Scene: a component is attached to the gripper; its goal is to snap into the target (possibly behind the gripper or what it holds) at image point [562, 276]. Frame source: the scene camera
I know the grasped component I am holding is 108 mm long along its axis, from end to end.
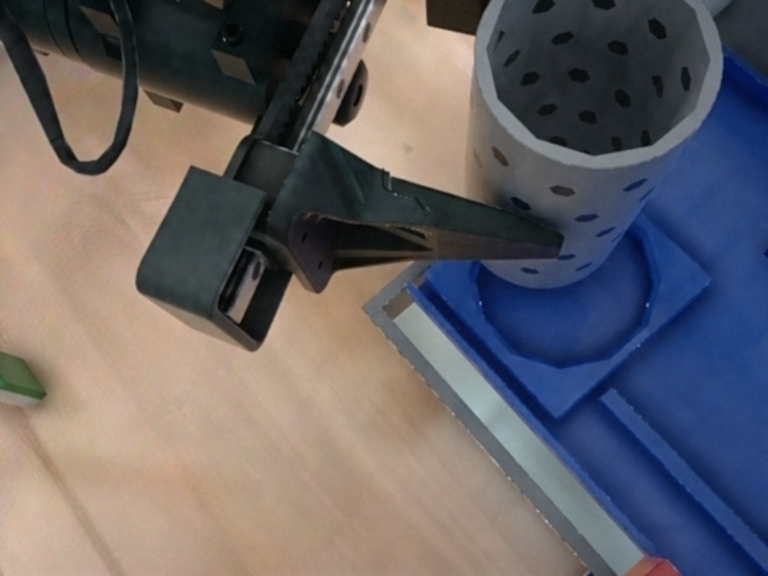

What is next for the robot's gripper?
Swing the component's back end 7° left, pivoting on its bottom. Move the component 8.5 mm right and 22.8 mm to the near side. Then guide it straight in.
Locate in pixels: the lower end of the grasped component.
x=540, y=211
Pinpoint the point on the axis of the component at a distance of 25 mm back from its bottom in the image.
x=549, y=186
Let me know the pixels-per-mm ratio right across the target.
2.8
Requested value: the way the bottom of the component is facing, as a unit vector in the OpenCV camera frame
[0.06, 0.25, 0.97]
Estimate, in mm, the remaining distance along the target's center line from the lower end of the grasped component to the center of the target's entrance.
5.6 mm
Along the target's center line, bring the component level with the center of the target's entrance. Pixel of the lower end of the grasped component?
x=540, y=217
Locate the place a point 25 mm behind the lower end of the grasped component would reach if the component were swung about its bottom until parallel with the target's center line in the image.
x=539, y=183
